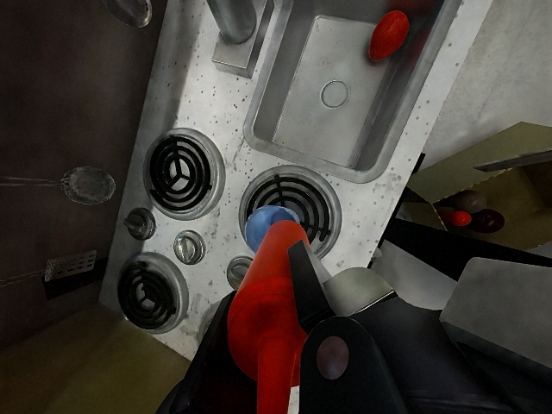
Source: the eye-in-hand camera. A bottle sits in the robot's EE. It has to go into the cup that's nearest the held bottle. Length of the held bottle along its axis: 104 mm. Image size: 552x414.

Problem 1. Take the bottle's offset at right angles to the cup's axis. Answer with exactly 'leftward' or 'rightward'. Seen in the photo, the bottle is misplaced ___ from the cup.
rightward

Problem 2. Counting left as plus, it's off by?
-14 mm

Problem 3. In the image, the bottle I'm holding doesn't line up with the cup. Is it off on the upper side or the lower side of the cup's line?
lower

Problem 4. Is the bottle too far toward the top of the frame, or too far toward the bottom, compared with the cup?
Too far toward the bottom

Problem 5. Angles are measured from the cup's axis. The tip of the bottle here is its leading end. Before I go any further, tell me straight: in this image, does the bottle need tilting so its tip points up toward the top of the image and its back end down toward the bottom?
No

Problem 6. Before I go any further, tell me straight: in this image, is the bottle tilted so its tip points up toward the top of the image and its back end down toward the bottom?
Yes

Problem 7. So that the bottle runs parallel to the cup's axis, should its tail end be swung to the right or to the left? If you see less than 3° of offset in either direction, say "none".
left

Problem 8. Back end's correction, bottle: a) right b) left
b
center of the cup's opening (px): [271, 233]
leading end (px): [286, 239]
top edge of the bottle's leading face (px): [286, 219]
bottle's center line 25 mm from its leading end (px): [285, 252]
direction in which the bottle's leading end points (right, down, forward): [0.09, -0.15, 0.98]
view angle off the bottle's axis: 20°

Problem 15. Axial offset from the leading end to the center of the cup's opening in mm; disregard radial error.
Can't tell exactly from this far: roughly 0 to 8 mm. A closer look would settle it.
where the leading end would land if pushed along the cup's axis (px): [287, 238]
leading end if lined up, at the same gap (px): [269, 234]
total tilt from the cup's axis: 9°
